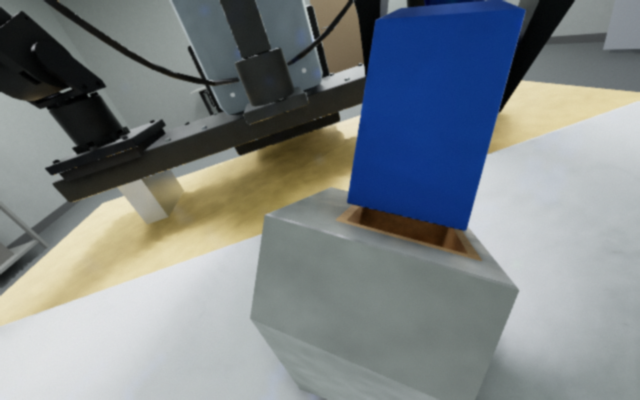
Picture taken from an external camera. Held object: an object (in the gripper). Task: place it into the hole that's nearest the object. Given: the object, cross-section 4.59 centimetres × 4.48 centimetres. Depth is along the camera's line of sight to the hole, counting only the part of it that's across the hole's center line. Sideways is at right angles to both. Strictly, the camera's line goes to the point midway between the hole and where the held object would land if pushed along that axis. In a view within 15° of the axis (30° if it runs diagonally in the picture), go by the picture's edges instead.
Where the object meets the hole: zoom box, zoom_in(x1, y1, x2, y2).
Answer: zoom_in(250, 0, 610, 360)
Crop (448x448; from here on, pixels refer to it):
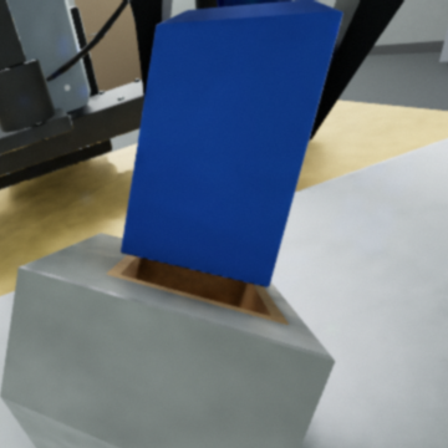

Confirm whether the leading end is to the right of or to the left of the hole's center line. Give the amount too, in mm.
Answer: 0 mm

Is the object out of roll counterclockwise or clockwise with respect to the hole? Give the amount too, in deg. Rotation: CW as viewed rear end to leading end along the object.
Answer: clockwise, 8 degrees

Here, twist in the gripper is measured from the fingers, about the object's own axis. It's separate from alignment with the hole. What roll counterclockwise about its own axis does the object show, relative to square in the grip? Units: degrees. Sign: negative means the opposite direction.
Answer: -9

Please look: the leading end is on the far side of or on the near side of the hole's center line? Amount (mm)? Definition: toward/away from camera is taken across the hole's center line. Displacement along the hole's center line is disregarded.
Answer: 0 mm

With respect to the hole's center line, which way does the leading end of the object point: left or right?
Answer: right

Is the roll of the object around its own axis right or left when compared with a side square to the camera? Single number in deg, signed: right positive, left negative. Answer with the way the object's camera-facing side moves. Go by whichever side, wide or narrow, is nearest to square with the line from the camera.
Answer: -6

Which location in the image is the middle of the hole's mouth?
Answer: (192, 276)

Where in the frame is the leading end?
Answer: (197, 256)

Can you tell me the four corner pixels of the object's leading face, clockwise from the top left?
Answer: (119, 252), (154, 237), (264, 260), (269, 288)

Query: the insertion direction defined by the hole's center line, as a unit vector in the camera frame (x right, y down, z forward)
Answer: [-0.18, 0.96, 0.23]

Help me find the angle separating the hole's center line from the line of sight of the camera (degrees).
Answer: 76 degrees

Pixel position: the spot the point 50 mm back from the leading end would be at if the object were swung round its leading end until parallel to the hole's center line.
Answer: (236, 115)

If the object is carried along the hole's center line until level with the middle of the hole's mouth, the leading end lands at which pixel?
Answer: (192, 276)

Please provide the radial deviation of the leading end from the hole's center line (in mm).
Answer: 0 mm
